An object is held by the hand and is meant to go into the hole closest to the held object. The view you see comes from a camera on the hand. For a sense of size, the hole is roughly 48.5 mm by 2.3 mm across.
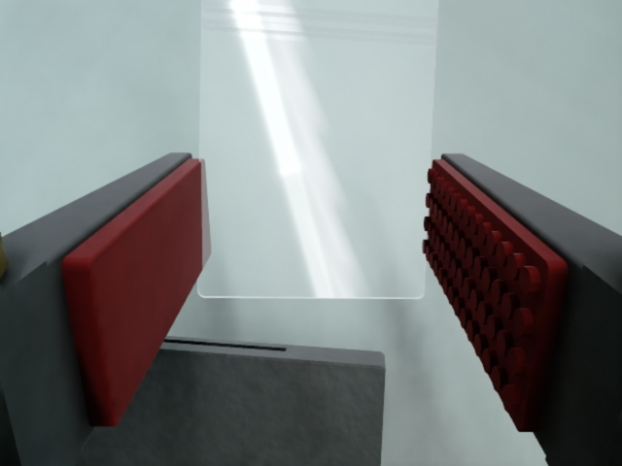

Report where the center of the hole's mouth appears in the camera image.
(176, 341)
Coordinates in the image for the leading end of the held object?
(313, 297)
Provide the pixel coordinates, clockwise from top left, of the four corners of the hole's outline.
(70, 335), (76, 332), (287, 348), (285, 351)
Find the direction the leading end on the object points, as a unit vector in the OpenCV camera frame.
[-0.03, 1.00, 0.08]
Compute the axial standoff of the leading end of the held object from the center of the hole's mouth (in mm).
11.6 mm
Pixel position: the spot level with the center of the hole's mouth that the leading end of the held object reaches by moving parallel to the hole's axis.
(311, 351)
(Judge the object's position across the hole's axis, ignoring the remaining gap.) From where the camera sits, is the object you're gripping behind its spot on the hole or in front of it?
In front
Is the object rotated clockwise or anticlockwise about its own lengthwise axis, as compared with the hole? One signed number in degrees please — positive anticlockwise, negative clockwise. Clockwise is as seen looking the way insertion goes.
14
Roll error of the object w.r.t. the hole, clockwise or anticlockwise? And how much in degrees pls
anticlockwise, 14°
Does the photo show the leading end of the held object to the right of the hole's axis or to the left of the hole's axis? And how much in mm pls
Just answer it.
right, 28.8 mm
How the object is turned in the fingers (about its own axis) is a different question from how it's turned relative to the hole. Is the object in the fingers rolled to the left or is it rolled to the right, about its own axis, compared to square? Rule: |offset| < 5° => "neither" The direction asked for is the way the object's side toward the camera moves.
right
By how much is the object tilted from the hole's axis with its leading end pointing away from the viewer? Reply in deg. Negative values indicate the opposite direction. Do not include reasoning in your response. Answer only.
0
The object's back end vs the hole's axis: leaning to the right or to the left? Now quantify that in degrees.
left, 1°
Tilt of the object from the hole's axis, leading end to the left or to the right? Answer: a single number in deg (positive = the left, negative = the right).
-1
